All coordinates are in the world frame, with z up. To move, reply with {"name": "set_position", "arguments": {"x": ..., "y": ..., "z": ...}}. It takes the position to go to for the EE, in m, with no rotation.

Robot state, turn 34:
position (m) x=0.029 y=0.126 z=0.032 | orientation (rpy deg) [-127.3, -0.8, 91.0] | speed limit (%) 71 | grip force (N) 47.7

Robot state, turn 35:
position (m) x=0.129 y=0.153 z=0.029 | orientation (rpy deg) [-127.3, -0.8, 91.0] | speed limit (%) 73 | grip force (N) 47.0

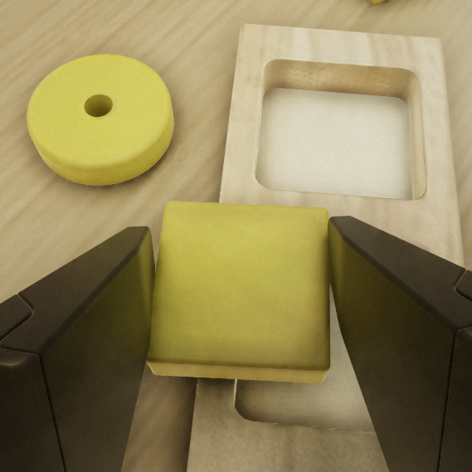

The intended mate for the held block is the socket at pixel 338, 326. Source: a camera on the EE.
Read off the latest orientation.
[-127.3, -0.8, 91.0]
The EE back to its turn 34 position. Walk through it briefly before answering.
Now at x=0.129 y=0.153 z=0.029
Move by x=-0.100 y=-0.027 z=0.003
x: 0.129 - 0.100 = 0.029
y: 0.153 - 0.027 = 0.126
z: 0.029 + 0.003 = 0.032
=> {"name": "set_position", "arguments": {"x": 0.029, "y": 0.126, "z": 0.032}}
